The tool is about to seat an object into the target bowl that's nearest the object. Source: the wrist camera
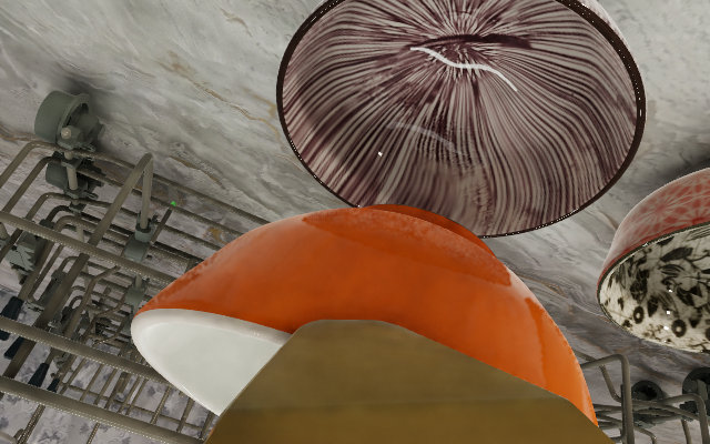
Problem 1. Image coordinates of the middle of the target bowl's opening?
(443, 140)
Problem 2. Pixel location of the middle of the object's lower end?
(418, 259)
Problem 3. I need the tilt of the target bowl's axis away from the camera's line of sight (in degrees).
46
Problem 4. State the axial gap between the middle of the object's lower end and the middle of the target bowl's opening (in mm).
38
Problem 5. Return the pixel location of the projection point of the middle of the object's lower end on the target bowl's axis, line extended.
(426, 235)
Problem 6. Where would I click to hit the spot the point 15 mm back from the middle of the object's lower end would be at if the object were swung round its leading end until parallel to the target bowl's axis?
(410, 302)
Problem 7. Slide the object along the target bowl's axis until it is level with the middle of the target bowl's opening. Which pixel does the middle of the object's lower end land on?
(435, 167)
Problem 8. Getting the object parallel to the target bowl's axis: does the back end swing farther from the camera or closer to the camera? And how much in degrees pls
2° farther
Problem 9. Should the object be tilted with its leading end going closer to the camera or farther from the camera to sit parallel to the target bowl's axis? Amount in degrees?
2° closer
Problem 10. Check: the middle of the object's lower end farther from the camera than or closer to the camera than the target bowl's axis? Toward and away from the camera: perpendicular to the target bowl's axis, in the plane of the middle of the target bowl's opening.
farther
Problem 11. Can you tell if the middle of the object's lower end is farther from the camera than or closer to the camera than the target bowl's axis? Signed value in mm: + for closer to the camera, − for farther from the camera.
-14
